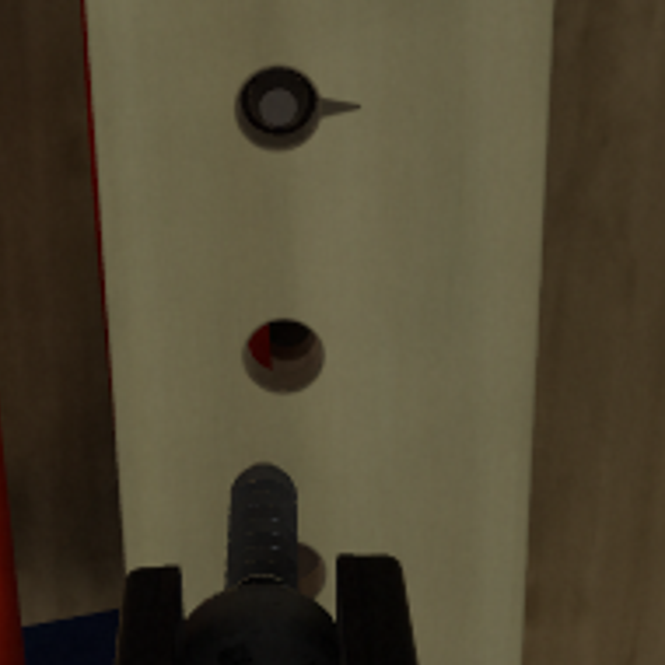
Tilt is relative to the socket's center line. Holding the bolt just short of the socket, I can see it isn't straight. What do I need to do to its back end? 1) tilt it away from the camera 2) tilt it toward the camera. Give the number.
2

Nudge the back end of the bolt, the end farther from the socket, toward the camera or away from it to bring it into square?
Toward the camera

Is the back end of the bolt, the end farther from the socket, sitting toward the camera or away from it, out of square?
Away from it

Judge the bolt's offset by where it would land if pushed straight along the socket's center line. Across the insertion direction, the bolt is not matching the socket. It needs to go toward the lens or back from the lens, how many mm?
Toward the lens, 1.6 mm.

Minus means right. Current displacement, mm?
2.7 mm
